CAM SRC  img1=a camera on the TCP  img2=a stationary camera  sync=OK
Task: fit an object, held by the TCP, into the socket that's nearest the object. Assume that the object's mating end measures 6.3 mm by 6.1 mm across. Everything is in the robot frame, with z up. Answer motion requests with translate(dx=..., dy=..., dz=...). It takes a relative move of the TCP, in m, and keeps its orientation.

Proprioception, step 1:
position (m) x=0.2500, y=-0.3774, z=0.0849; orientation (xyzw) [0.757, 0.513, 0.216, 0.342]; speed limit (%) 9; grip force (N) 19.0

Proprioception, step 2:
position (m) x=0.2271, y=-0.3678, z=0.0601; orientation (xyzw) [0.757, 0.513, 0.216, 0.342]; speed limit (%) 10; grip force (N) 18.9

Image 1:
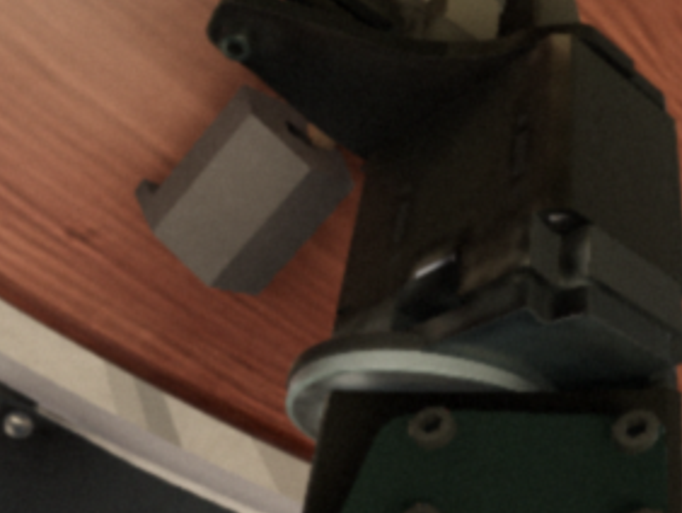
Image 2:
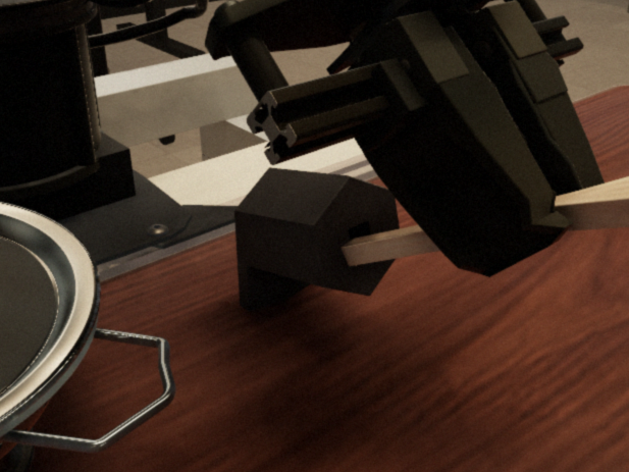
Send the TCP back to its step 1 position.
translate(dx=0.0229, dy=-0.0096, dz=0.0248)
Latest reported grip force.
18.9 N
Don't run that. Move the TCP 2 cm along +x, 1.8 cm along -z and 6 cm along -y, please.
translate(dx=0.0200, dy=-0.0600, dz=-0.0180)
